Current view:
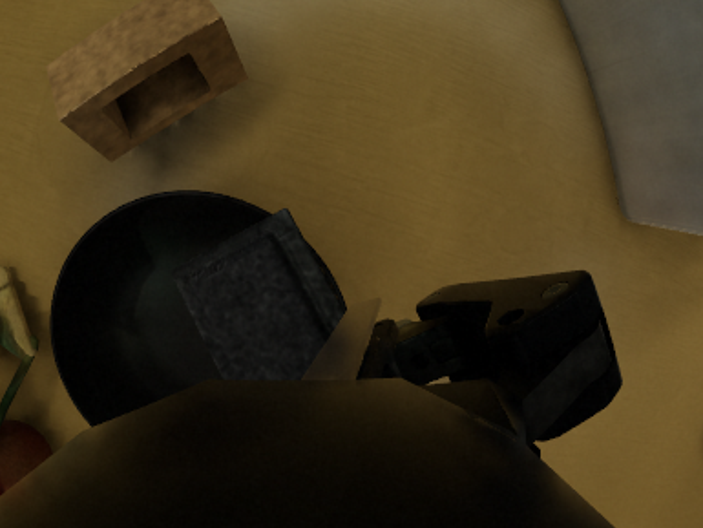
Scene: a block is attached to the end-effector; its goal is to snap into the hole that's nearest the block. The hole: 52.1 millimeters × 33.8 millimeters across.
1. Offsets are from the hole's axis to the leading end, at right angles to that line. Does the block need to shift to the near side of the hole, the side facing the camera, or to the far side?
far
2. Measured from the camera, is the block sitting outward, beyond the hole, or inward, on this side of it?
Inward
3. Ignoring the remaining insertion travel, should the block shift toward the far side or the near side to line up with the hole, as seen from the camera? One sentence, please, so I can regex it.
It should shift toward the far side.
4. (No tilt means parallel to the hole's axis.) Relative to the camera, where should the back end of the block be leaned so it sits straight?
Toward the camera
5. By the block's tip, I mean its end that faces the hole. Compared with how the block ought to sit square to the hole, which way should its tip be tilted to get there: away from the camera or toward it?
Away from the camera
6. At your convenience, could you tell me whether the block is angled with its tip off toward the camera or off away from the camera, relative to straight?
Toward
